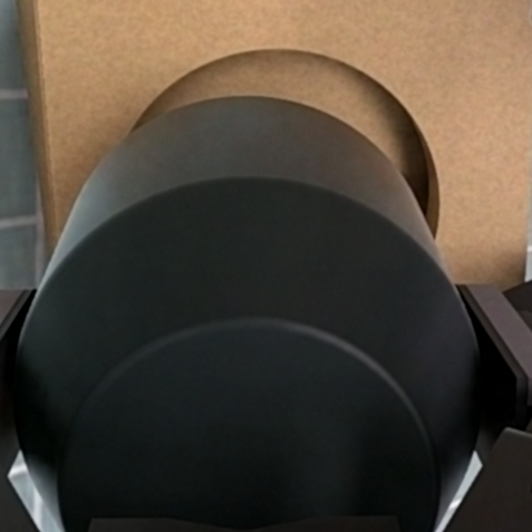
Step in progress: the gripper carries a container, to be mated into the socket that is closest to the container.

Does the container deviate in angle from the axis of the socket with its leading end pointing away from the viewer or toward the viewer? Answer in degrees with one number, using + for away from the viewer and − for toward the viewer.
1.3
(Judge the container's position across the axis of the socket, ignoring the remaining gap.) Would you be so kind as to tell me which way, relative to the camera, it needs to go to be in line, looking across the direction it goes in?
Toward the camera
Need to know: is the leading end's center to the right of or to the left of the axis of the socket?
Left
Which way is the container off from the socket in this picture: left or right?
left
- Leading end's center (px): [246, 276]
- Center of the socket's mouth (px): [274, 212]
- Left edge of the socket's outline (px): [110, 221]
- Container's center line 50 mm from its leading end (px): [248, 411]
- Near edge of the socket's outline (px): [265, 48]
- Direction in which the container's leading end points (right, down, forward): [0.00, -0.22, 0.98]
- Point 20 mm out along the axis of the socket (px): [278, 244]
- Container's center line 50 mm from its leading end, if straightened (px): [247, 418]
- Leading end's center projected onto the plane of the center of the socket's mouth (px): [245, 231]
